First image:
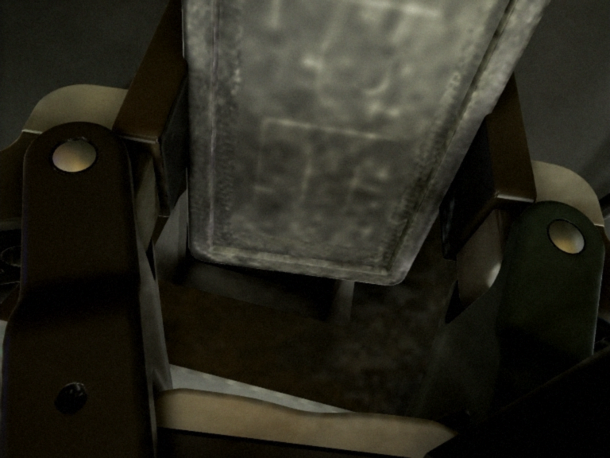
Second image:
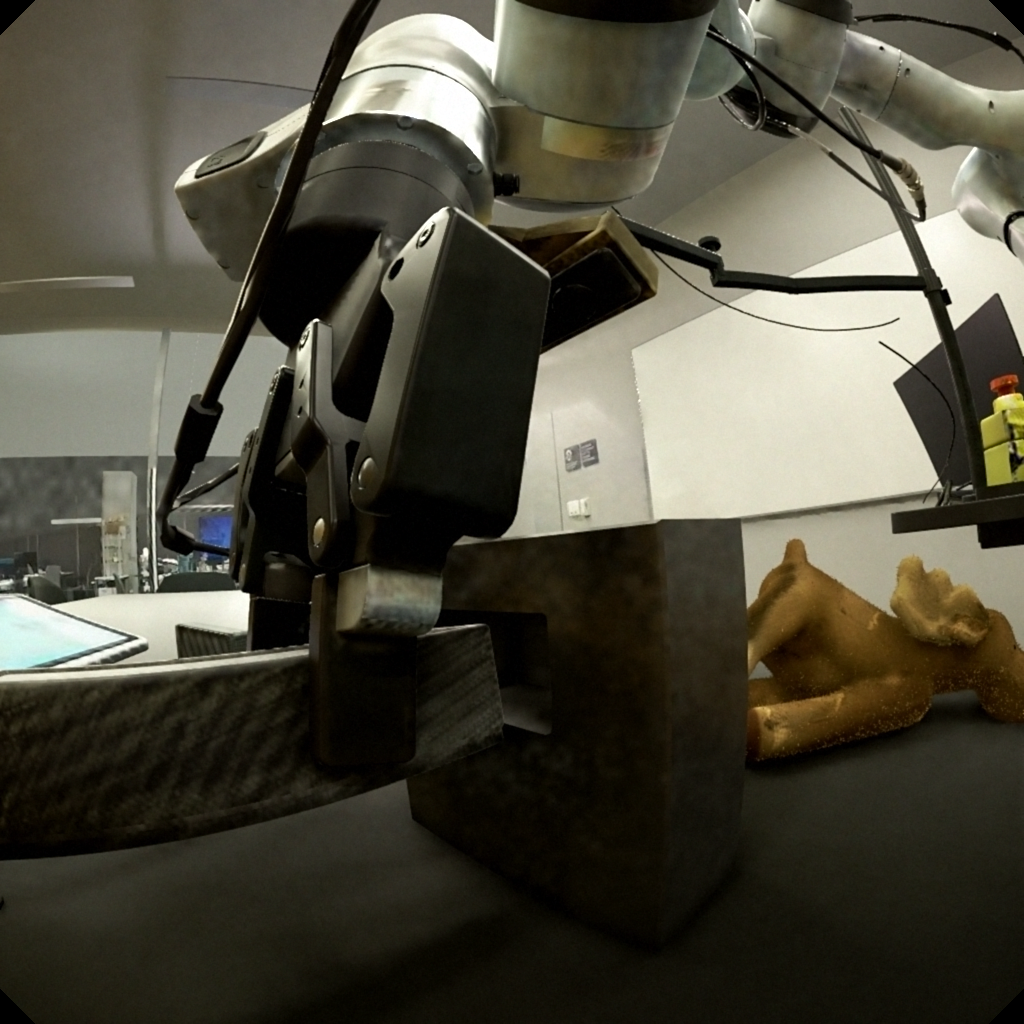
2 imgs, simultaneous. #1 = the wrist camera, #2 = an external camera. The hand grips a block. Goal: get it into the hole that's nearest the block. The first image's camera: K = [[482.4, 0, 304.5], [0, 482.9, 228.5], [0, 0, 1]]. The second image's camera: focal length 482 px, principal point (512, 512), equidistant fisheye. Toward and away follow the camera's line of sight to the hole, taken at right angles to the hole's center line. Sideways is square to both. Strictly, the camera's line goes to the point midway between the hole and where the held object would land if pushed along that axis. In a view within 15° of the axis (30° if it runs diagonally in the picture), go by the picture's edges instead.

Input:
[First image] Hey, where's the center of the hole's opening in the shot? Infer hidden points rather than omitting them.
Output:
(261, 250)
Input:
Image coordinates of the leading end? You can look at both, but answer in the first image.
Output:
(300, 228)
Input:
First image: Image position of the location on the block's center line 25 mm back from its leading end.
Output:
(317, 151)
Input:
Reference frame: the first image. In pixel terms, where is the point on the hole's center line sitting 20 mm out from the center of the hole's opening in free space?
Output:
(273, 197)
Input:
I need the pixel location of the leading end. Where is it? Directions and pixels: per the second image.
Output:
(445, 678)
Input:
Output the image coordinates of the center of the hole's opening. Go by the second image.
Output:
(485, 665)
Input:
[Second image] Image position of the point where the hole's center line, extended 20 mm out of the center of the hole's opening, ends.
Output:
(427, 679)
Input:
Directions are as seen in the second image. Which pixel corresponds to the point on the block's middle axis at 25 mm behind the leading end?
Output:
(371, 696)
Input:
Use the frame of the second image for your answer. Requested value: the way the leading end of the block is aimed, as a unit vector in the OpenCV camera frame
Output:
[0.69, 0.01, 0.72]
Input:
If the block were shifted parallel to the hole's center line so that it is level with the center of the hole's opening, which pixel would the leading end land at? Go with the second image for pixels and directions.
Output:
(469, 672)
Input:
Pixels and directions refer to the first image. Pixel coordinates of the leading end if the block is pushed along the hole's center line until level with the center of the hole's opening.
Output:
(293, 249)
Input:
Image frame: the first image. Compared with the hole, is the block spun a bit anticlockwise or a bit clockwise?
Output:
anticlockwise
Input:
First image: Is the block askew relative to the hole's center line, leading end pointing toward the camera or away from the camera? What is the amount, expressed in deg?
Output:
0 deg
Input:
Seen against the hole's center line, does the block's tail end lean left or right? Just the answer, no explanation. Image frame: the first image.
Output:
Left
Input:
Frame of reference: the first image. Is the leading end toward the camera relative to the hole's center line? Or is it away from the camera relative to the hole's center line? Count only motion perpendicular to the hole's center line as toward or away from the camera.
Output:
Away
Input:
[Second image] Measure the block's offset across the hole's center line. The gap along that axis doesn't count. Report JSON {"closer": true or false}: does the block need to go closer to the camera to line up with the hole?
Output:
{"closer": true}
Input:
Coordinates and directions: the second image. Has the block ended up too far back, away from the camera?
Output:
Yes
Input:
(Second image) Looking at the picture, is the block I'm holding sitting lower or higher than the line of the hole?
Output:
lower
